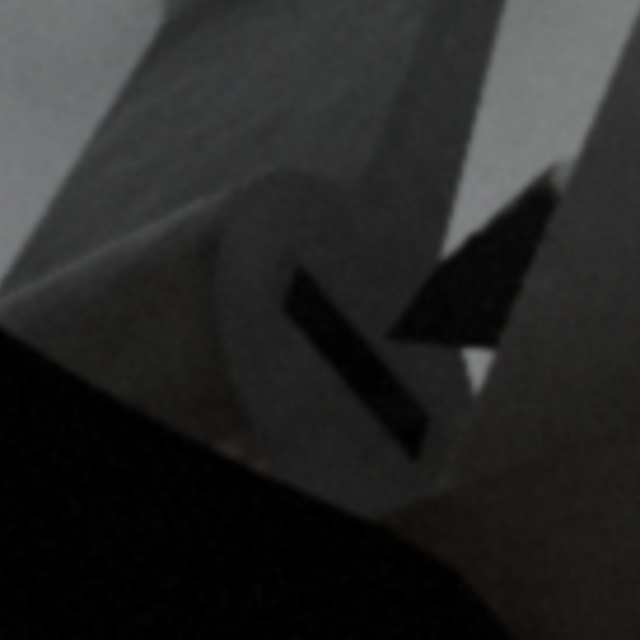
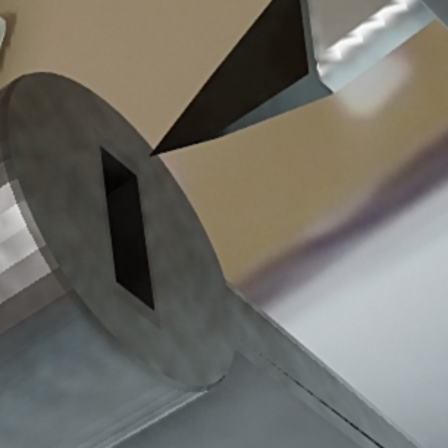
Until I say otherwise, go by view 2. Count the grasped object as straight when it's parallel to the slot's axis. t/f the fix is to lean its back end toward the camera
false
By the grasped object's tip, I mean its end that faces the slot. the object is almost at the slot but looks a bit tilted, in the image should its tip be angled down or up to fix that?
its tip should be angled up.
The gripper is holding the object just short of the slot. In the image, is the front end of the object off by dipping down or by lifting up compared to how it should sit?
down
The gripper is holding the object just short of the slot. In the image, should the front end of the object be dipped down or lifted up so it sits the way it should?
up
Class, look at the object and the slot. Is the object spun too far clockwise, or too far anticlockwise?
clockwise
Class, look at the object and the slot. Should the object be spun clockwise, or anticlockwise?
anticlockwise
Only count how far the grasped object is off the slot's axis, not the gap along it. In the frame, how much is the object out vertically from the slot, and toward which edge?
3.6 mm, toward the top edge
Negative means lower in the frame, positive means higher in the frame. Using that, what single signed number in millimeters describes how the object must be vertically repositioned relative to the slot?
-3.6 mm
